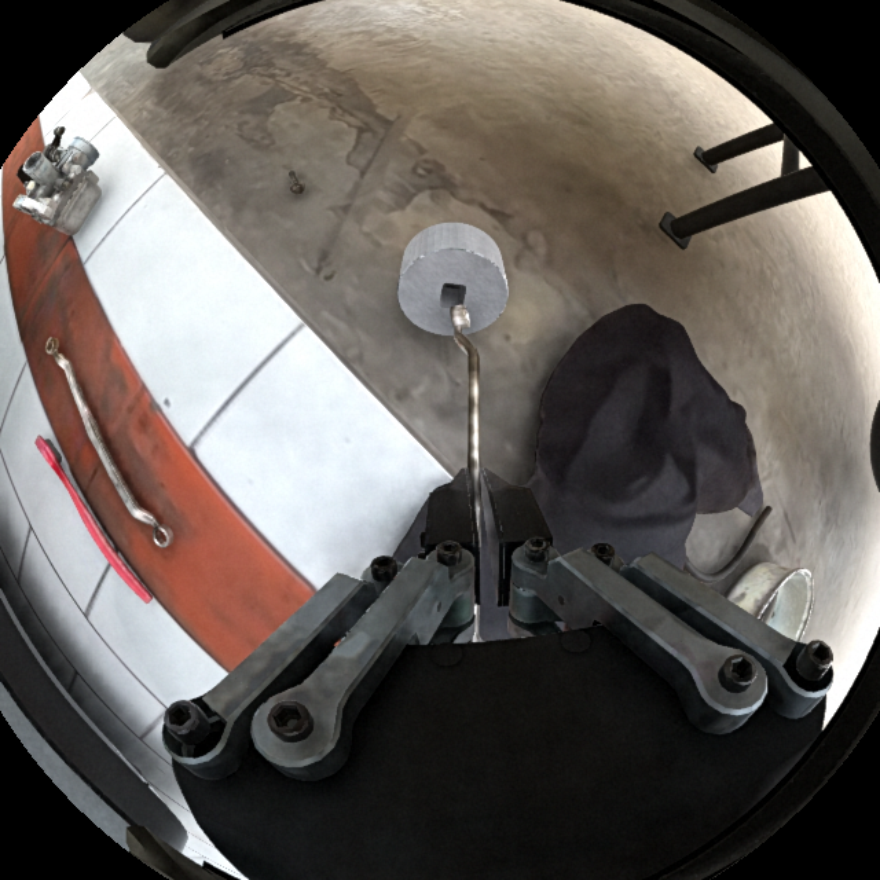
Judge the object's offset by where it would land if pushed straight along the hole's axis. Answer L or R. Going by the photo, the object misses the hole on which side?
R

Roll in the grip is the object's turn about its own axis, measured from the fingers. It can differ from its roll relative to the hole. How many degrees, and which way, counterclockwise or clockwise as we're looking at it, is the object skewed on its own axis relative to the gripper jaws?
12.9 degrees counterclockwise

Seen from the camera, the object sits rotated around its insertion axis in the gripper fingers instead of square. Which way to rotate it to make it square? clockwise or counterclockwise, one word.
clockwise

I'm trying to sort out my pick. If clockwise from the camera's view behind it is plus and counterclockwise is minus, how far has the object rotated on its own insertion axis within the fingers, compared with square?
-12.9°

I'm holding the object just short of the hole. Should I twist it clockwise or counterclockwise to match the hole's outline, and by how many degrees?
Clockwise, 23.1 degrees.

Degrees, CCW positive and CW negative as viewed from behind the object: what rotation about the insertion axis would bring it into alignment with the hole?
-23.1°

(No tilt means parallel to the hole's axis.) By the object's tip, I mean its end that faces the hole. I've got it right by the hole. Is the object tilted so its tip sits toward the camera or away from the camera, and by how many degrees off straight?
Tip toward the camera, 15.8°

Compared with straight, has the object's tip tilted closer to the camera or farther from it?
Closer to the camera.
